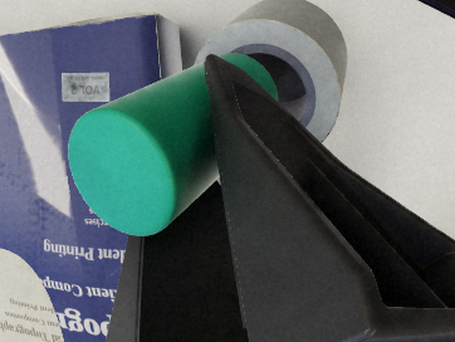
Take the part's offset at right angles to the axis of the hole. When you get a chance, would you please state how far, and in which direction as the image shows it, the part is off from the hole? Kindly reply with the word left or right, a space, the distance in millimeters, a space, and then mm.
left 6.0 mm
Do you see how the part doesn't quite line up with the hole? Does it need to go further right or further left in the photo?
It needs to go further right.
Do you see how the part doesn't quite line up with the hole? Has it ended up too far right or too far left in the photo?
It's ended up too far left.
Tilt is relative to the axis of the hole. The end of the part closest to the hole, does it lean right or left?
It leans right.
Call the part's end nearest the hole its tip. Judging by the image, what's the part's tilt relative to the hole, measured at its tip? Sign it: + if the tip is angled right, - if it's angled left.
7°
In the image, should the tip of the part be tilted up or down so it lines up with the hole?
up
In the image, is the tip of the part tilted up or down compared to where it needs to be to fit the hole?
down
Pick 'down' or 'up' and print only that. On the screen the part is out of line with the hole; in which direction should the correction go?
down
